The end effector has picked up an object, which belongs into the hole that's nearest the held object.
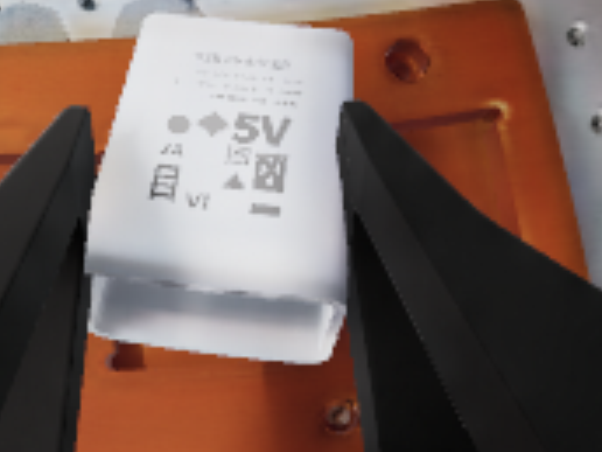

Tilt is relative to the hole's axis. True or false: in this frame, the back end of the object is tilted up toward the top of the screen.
True
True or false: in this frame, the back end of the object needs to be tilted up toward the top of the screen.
False
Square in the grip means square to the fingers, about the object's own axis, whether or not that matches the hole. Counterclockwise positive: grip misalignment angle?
-9°
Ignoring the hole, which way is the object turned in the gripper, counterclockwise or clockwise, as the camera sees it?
It's turned clockwise in the gripper.
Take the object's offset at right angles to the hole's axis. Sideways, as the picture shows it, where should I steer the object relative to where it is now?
Further left
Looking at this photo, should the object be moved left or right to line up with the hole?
It should be moved left.
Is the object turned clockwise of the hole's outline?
Yes.
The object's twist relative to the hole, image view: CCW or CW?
CW
